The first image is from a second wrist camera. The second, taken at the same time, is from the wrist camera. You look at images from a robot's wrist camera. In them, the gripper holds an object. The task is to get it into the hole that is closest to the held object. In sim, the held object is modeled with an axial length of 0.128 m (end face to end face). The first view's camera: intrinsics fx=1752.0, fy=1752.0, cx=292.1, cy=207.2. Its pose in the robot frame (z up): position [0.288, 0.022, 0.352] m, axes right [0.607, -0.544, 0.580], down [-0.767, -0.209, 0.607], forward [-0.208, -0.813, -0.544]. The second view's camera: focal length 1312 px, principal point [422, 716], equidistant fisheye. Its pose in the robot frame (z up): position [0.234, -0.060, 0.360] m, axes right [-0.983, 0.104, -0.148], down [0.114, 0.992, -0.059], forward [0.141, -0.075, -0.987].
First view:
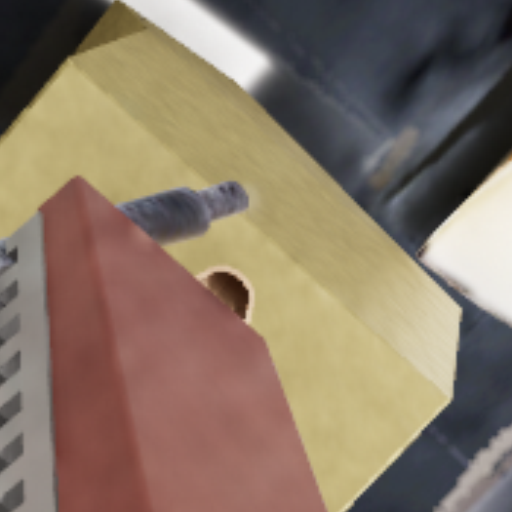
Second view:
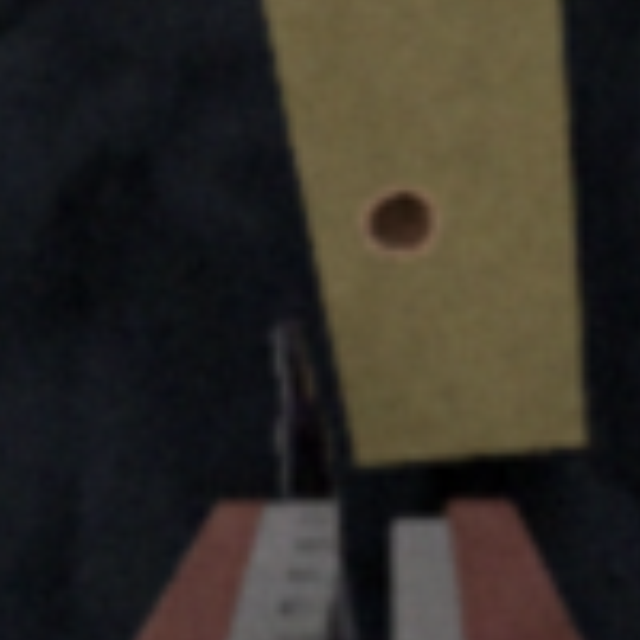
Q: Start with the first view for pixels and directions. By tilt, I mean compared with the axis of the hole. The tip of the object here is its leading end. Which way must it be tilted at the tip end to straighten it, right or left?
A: left
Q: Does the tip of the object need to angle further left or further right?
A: Further left
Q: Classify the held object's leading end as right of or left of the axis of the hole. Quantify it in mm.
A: 2 mm right
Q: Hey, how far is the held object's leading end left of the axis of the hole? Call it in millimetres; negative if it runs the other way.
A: -2
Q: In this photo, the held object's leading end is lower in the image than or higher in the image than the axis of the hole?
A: higher
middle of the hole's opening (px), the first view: [221, 301]
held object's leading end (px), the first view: [237, 195]
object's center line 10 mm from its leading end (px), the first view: [187, 212]
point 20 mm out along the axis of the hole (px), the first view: [181, 358]
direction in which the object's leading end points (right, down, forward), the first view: [0.37, -0.14, 0.92]
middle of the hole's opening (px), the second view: [401, 222]
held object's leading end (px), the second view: [287, 330]
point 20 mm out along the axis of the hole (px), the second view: [398, 374]
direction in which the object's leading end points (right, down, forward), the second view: [-0.18, -0.87, 0.46]
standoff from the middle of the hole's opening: 5 mm
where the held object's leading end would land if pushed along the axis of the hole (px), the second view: [292, 292]
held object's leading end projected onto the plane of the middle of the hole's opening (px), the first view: [246, 185]
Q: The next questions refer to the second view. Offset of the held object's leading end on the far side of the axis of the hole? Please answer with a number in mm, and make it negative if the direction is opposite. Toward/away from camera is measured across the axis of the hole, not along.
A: 7
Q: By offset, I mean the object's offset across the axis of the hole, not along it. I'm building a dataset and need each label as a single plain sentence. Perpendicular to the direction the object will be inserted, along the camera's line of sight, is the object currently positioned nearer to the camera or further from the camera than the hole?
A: It is positioned further from the camera.
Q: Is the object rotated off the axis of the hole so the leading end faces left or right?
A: left
